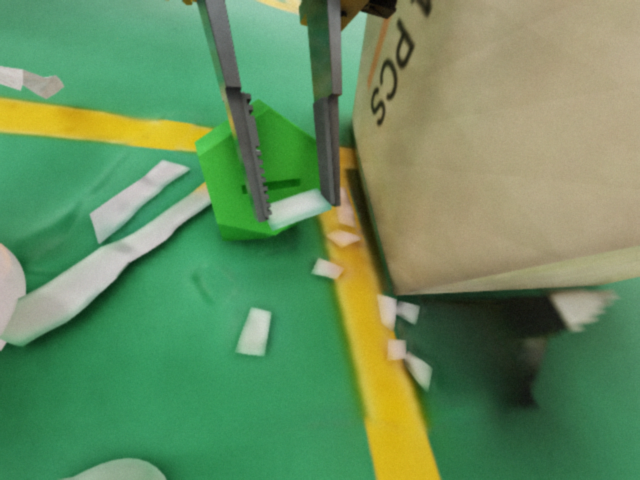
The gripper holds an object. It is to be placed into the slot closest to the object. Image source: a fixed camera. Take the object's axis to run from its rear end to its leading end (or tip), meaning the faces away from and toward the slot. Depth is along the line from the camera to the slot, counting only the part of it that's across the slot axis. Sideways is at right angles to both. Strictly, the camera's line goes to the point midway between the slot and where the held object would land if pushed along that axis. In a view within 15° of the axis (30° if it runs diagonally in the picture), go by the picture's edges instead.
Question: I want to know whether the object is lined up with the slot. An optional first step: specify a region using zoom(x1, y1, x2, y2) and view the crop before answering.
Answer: zoom(200, 120, 340, 260)
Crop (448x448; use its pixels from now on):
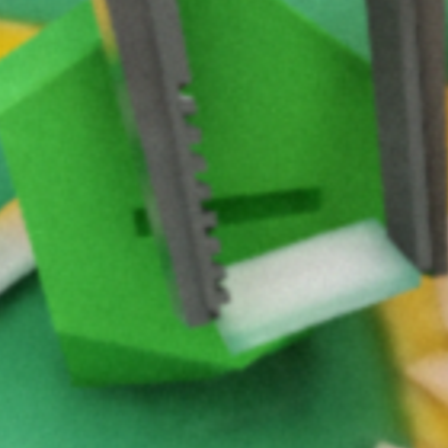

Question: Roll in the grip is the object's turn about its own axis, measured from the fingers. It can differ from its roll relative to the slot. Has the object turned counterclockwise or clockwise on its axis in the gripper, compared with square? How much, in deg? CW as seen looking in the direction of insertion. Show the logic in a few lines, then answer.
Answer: Across its leading end, its midline runs from [194, 280] to [374, 223]
Square in the fingers, that would run from [191, 267] to [374, 235]
So it's rolled about 9° counterclockwise
Answer: 9° counterclockwise

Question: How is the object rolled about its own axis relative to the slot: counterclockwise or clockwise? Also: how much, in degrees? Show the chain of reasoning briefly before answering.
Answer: Across its leading end, its midline runs from [194, 280] to [374, 223]
Matched to the slot, that would run from [191, 266] to [374, 236]
So it's rolled about 9° counterclockwise
Answer: 9° counterclockwise

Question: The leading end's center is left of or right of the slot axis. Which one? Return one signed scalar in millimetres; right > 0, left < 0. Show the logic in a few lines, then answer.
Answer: Leading end at [288, 250], slot at [233, 210]
Gap along the axis ≈ 21.9 mm
Pushed straight in, it lands at [250, 199]
Its miss has a component of 19.6 px right
Scale that way ≈ 4.64 px/mm
Offset = 19.6 / 4.64 = 4.2 mm
Answer: 4.2

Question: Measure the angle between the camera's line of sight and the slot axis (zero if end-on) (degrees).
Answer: 32

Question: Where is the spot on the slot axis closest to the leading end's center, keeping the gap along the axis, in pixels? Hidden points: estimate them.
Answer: [270, 262]
